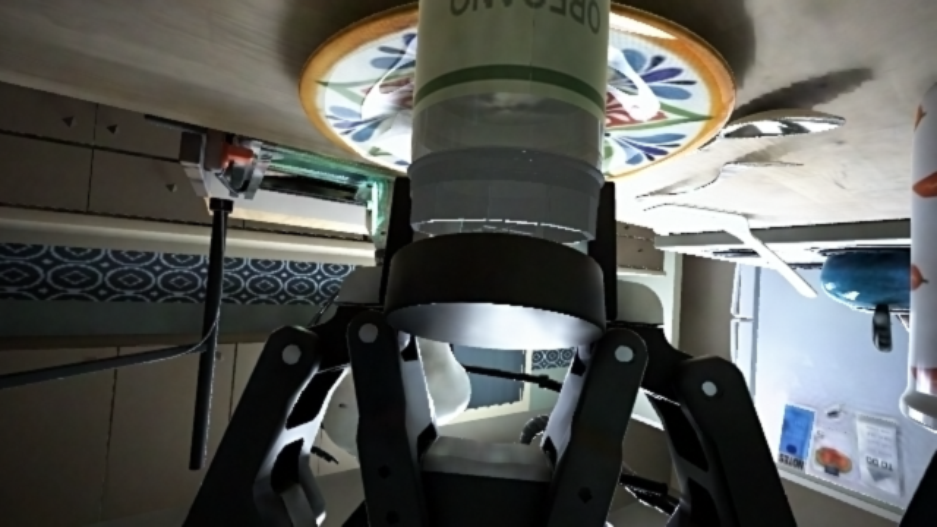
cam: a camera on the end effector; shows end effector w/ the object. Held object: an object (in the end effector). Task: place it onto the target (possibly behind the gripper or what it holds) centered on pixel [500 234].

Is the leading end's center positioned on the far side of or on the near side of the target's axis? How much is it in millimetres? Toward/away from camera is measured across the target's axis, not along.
Unclear from this view: probably between 4 mm to the near side and 9 mm to the far side. A closer look or another angle would help.
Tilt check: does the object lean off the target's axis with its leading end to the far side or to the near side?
Far side
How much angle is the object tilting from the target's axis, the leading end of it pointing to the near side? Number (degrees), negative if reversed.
-19.6
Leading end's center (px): (494, 277)
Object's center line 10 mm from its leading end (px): (491, 316)
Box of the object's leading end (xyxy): [391, 229, 602, 305]
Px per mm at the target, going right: 4.1
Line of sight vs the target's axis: 83.1°
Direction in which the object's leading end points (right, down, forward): [0.09, -0.92, 0.37]
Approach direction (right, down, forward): [0.07, -1.00, 0.04]
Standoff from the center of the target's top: 10 mm
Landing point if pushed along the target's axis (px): (497, 234)
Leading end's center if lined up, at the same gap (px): (497, 277)
